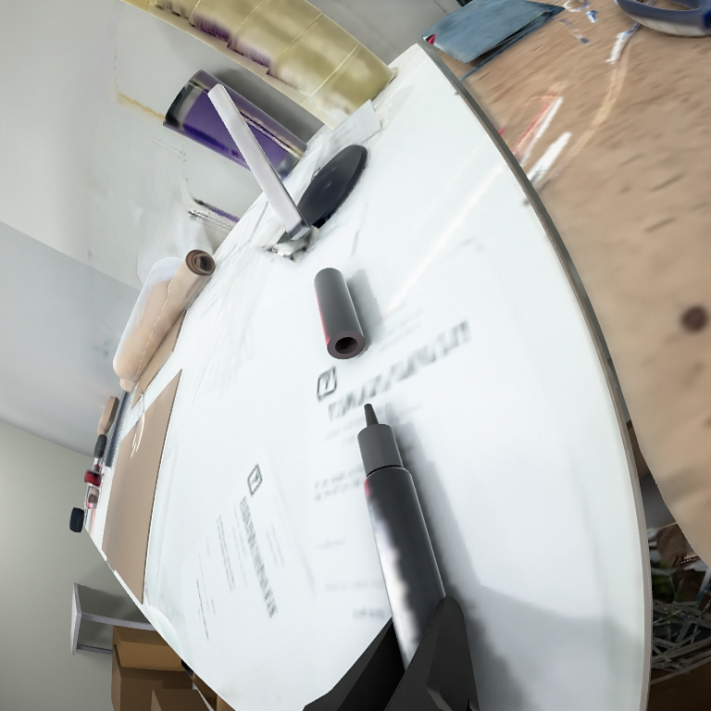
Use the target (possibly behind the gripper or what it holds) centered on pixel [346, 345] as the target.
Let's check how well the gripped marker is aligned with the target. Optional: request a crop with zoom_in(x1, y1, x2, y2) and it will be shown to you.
zoom_in(290, 310, 470, 490)
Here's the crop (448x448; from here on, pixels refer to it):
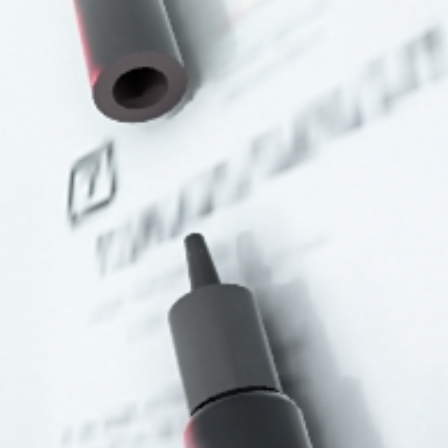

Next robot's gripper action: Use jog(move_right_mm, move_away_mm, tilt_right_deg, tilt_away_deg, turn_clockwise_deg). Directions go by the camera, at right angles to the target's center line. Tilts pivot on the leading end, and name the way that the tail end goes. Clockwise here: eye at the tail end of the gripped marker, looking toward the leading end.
jog(-1.7, -2.0, 1, 3, 0)

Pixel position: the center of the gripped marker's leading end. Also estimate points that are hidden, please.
x=193, y=237

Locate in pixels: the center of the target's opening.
x=140, y=88

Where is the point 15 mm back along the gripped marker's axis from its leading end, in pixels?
x=216, y=327

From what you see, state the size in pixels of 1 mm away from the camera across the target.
4.5

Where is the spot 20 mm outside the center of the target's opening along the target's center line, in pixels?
x=166, y=184

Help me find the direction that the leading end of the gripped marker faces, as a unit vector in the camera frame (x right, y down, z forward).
[-0.17, -0.67, 0.72]

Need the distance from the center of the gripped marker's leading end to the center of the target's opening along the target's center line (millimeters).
29

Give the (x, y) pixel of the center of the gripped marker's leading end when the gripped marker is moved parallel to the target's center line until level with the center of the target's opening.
x=152, y=94
